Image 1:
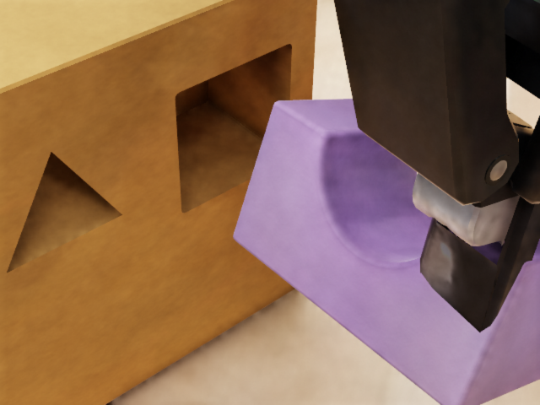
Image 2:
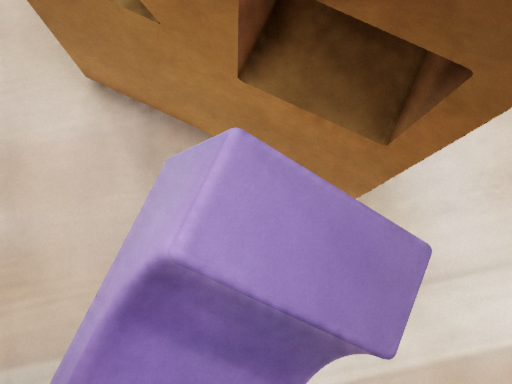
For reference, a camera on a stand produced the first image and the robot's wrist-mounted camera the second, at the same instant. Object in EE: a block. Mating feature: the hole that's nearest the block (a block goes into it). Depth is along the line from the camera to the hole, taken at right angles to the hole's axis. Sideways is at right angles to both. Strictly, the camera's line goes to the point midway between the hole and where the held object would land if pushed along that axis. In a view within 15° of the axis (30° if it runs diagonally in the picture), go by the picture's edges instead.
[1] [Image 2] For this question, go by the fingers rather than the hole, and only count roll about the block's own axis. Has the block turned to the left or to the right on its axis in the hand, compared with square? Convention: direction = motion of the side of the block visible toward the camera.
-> right
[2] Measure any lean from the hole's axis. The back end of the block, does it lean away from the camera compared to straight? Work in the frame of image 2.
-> No
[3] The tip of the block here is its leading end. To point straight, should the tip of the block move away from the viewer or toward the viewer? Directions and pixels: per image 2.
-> toward
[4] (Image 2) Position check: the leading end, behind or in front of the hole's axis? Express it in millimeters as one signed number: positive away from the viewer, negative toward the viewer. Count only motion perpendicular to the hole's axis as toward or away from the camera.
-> -2
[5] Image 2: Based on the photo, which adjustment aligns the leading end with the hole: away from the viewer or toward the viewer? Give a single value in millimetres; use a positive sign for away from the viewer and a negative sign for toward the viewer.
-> 2
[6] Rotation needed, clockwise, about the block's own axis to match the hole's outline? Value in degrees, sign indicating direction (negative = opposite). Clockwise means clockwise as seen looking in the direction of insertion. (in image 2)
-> -22
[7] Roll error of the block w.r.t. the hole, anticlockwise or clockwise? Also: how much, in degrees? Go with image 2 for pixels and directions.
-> clockwise, 22 deg
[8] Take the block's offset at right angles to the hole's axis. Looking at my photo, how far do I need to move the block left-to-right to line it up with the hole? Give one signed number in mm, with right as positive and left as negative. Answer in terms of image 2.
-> -2 mm
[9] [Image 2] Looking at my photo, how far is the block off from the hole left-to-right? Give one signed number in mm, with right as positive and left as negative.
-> +2 mm
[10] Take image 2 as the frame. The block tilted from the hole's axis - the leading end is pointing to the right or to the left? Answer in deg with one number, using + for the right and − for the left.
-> 0
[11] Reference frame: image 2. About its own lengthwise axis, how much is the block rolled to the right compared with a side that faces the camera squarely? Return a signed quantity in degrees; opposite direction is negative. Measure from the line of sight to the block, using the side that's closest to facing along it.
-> 24
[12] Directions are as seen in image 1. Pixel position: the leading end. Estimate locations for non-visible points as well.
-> [302, 165]
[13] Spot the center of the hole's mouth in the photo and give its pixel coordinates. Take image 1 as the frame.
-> [236, 129]
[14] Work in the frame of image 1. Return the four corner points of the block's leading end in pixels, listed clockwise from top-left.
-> [272, 98], [372, 96], [327, 222], [229, 238]
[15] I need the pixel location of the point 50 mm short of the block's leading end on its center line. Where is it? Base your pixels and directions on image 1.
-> [448, 265]
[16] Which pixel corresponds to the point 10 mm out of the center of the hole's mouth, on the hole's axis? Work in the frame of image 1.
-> [259, 146]
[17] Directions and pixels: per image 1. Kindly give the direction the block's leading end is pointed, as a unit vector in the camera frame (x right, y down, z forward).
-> [-0.65, -0.48, 0.59]
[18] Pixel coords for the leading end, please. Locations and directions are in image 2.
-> [284, 194]
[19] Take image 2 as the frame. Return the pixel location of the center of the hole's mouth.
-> [328, 76]
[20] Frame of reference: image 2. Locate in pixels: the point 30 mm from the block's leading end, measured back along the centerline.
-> [212, 354]
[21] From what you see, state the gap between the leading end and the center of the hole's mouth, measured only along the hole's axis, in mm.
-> 26 mm
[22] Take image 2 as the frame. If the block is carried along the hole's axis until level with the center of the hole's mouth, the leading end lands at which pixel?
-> [338, 74]
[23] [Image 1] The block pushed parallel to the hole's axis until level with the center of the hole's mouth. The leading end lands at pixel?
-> [240, 120]
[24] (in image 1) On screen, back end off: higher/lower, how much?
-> Higher, 2°
